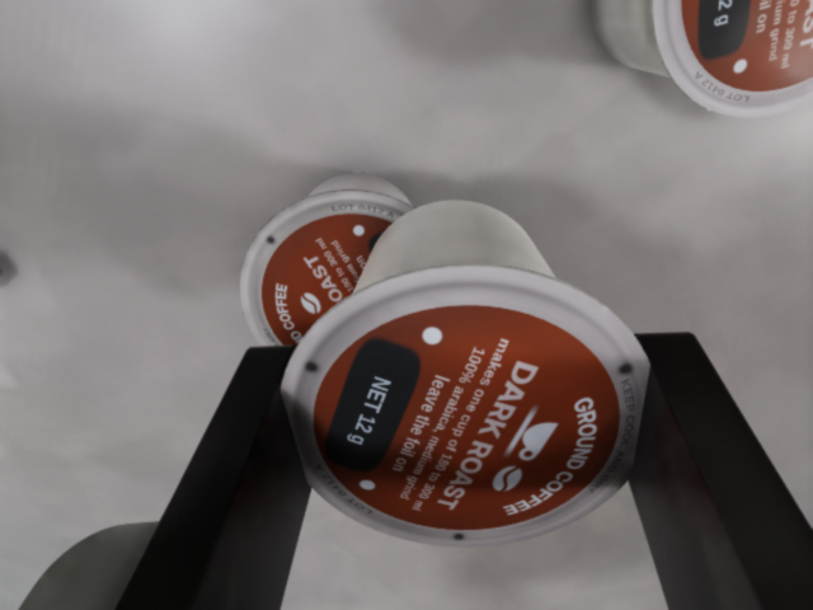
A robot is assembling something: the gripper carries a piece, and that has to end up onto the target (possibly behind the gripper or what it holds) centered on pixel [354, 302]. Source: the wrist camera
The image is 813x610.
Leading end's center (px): [452, 281]
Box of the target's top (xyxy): [254, 208, 449, 380]
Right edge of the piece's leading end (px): [540, 275]
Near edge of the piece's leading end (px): [446, 198]
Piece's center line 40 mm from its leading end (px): [461, 410]
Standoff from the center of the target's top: 3.1 mm
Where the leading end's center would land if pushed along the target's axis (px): [450, 275]
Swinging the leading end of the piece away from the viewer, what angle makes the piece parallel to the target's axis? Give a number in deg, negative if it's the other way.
1.3
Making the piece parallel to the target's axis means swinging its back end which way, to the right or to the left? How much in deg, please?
Right, 6.6°
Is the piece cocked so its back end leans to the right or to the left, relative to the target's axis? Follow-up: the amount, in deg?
Left, 6.6°
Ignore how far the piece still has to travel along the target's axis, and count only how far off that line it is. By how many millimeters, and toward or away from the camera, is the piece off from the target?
3.8 mm toward the camera.
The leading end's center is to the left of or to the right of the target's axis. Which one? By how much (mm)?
Right, 22.0 mm
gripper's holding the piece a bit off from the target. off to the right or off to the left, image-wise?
to the right
